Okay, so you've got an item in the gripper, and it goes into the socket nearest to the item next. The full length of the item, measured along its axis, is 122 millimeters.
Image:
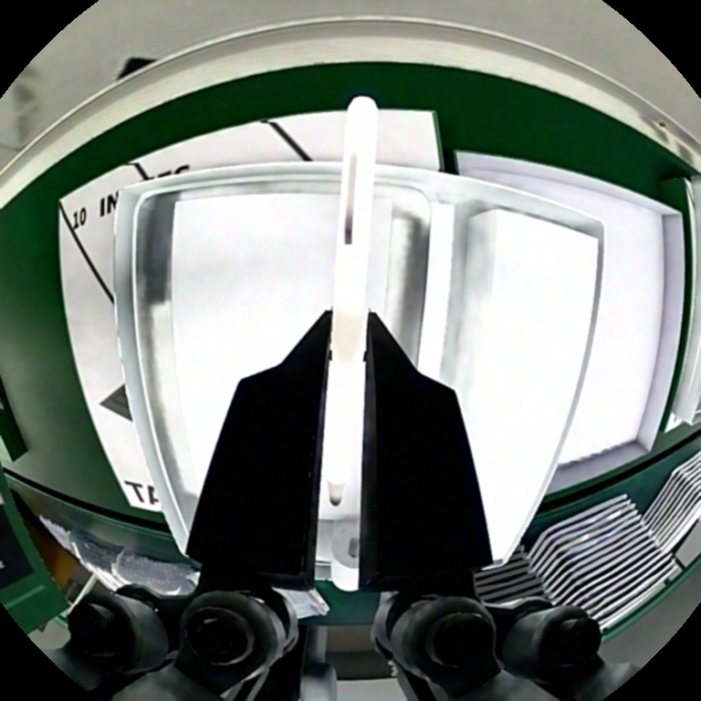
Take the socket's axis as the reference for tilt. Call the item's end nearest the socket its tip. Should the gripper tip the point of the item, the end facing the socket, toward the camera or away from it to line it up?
Away from it

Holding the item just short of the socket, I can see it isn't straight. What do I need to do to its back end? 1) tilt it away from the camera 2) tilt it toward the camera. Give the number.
2

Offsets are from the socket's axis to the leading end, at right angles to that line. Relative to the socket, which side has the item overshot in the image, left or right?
Left

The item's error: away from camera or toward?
Away from the camera.

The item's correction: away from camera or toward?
Toward the camera.
